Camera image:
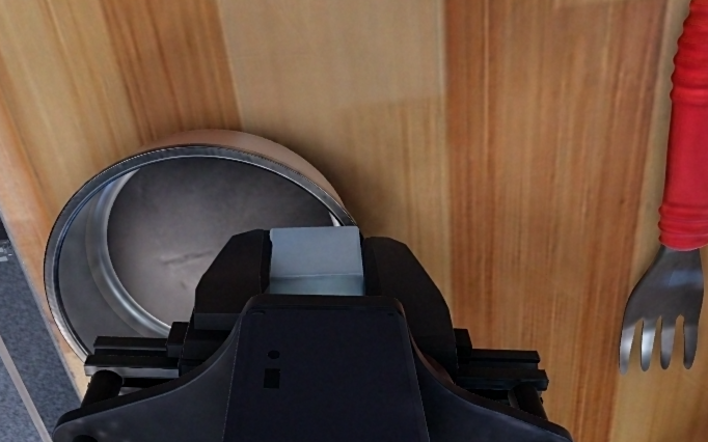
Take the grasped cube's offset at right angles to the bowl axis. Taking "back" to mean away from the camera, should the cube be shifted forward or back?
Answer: back
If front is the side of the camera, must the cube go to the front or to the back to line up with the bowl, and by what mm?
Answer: To the back, 17.5 mm.
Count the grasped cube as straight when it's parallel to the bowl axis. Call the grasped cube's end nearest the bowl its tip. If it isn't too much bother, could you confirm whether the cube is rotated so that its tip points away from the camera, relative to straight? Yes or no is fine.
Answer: No
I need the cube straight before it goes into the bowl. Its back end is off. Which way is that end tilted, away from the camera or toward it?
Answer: Away from the camera.
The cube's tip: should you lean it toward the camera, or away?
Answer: away
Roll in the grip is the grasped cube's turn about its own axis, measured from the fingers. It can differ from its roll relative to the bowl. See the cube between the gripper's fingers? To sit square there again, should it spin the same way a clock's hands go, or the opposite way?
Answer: It should spin the same way as a clock's hands, by 5°.
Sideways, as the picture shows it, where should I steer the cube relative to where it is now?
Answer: Further left
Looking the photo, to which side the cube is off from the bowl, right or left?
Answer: Right
